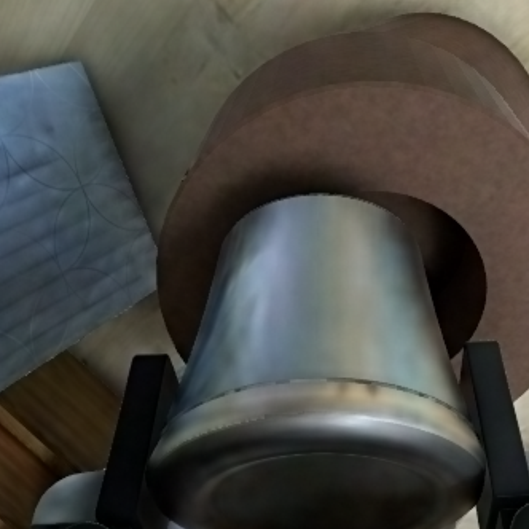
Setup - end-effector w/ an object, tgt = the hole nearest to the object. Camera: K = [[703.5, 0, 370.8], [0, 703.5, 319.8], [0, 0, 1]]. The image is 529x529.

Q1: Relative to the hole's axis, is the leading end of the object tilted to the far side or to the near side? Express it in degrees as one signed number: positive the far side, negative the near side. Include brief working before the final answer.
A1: If it were straight, the object would be seen about 28° from end-on
It's seen about 49° from end-on
Its rear end leans 49 - 28 = 21° to the far side, so its leading end points to the near side
Answer: -21
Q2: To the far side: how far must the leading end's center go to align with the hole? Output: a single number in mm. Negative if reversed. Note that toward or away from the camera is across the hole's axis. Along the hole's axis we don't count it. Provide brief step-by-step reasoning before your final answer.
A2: Leading end at [321, 265], hole at [371, 298]
Gap along the axis ≈ 12.2 mm
Pushed straight in, it lands at [322, 243]
Its miss has a component of 55.7 px to the near side
Scale that way ≈ 3.33 px/mm
Offset = 55.7 / 3.33 = 16.7 mm
Answer: 16.7
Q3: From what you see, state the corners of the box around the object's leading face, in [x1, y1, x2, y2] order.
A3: [219, 192, 421, 324]
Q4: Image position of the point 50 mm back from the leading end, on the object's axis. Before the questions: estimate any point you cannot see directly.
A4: [321, 454]
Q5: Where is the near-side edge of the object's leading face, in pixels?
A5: [316, 191]
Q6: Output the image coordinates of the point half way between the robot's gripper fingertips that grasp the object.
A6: [321, 356]
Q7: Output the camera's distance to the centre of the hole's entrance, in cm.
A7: 19.1 cm
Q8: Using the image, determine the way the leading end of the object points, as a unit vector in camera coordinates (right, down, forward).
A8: [-0.04, -0.80, 0.60]
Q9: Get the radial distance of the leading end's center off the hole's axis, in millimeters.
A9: 21.1 mm
